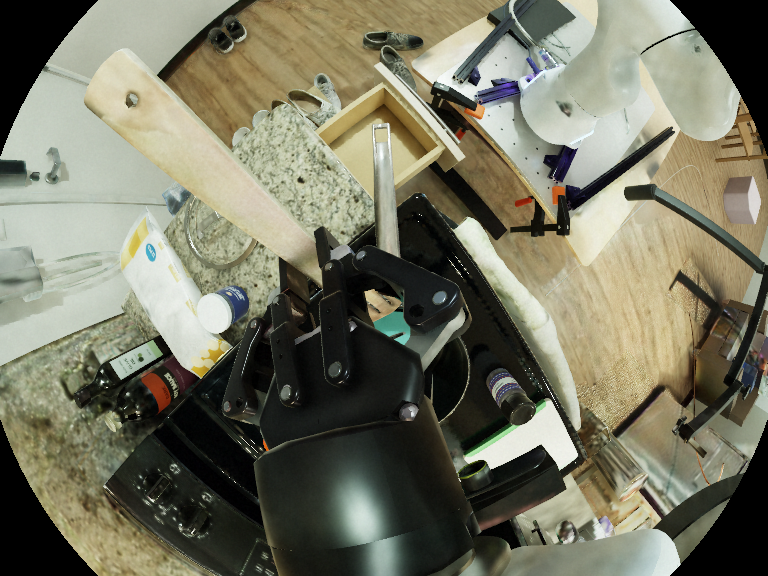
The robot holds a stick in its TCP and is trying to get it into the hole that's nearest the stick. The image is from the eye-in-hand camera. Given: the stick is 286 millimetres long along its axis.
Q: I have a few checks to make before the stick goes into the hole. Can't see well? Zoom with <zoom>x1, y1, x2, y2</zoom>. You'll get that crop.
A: <zoom>260, 200, 460, 400</zoom>
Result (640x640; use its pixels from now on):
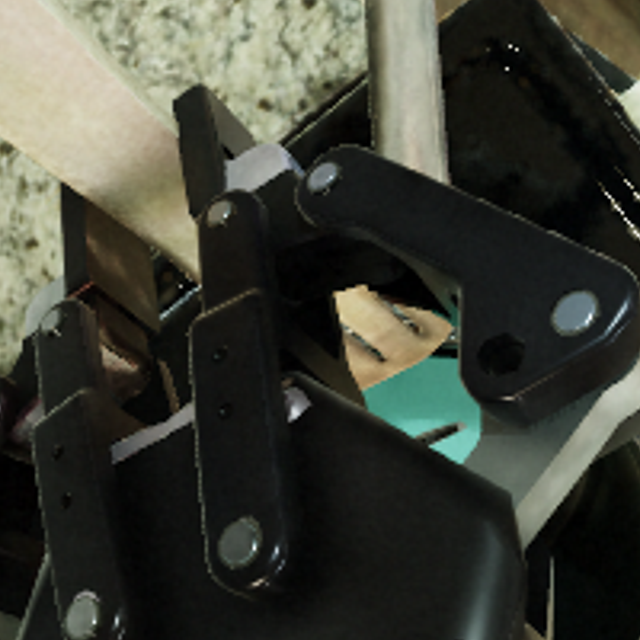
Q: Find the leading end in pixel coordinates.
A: [396, 370]
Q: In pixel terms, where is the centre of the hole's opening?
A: [397, 452]
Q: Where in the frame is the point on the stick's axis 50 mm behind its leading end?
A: [327, 316]
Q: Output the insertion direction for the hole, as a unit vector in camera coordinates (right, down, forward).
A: [0.16, 0.22, 0.96]
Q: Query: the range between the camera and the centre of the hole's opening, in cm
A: 36.5 cm
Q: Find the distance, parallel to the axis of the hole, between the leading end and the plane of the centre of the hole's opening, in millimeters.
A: Hard to tell from nearly end-on: probably 58 to 95 mm. A side view would help.
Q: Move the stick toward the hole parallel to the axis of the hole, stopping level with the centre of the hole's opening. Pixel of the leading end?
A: [428, 396]
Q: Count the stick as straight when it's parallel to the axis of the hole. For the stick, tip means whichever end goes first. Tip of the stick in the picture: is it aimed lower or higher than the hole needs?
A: lower
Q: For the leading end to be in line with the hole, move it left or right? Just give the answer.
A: left
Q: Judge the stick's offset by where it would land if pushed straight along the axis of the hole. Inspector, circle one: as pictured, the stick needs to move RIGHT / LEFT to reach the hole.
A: Left
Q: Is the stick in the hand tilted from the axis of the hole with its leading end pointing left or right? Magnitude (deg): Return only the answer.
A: right, 13°
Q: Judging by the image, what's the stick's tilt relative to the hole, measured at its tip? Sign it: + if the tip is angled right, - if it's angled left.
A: 13°
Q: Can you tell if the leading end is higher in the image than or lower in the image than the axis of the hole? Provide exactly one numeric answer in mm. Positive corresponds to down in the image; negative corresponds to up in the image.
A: -22.8
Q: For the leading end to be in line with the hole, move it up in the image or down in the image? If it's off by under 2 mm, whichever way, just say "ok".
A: down
